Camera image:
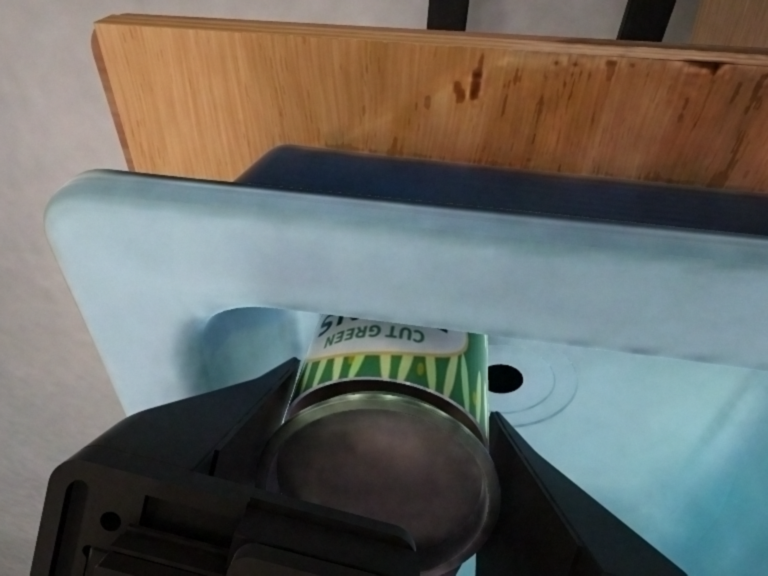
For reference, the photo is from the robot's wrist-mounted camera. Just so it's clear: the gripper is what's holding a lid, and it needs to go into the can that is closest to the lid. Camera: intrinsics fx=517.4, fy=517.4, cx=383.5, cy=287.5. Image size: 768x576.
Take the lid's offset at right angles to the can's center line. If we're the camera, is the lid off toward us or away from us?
toward us

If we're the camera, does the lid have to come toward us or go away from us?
away from us

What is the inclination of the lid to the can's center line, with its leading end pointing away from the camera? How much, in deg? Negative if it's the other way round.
16.1

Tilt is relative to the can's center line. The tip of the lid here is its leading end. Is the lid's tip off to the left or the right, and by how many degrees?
The left, 2.5°

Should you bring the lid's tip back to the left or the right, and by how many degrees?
The right, 2.5°

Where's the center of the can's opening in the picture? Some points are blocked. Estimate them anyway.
(384, 445)

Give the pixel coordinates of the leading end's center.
(378, 474)

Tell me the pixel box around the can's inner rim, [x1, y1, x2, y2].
[287, 379, 485, 498]

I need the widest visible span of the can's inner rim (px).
200

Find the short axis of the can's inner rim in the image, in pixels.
114

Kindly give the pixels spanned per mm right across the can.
3.3

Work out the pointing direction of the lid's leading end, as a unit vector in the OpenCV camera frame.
[0.07, -0.40, 0.91]

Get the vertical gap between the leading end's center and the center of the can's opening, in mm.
10.3

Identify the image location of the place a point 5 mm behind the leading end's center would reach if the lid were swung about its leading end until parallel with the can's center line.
(376, 491)

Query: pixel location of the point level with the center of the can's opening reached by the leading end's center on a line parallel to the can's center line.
(383, 443)

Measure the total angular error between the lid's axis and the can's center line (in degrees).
16.2
